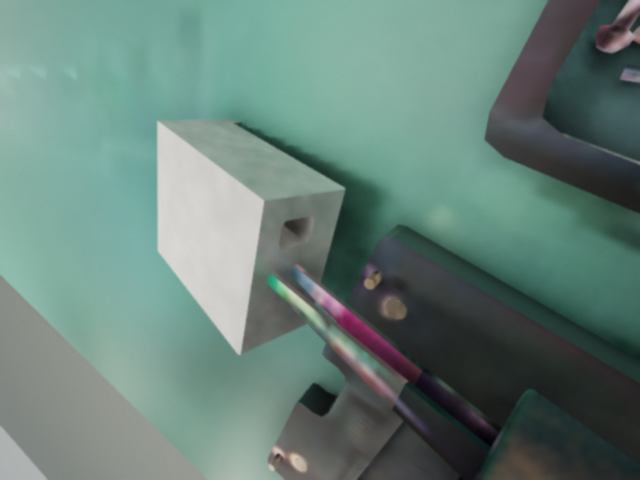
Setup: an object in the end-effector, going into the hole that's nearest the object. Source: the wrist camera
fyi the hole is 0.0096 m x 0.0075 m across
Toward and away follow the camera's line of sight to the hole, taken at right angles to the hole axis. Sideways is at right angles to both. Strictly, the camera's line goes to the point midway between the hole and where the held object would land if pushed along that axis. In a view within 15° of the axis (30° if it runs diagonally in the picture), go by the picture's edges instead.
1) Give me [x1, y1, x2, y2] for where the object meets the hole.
[200, 160, 370, 330]
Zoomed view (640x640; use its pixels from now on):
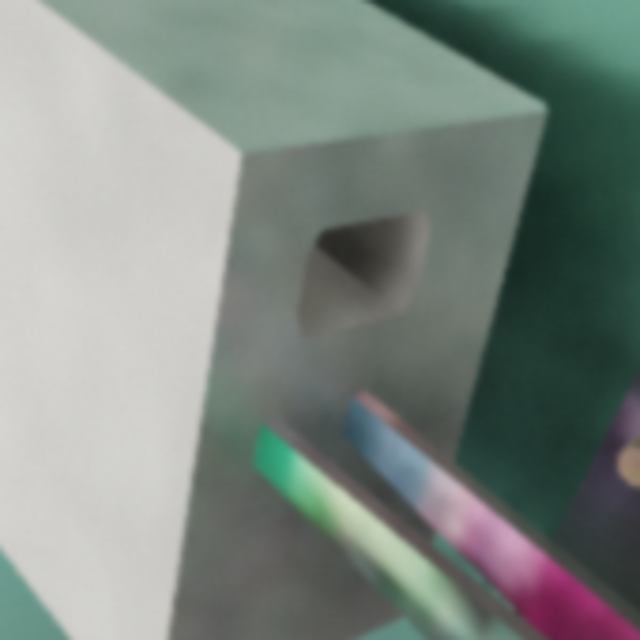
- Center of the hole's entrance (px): [364, 274]
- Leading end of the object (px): [310, 426]
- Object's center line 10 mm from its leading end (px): [413, 518]
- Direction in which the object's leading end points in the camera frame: [-0.66, -0.49, 0.57]
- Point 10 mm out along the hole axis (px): [473, 358]
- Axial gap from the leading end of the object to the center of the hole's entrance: 0.9 mm
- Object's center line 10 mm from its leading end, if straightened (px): [411, 519]
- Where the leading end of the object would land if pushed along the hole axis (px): [301, 418]
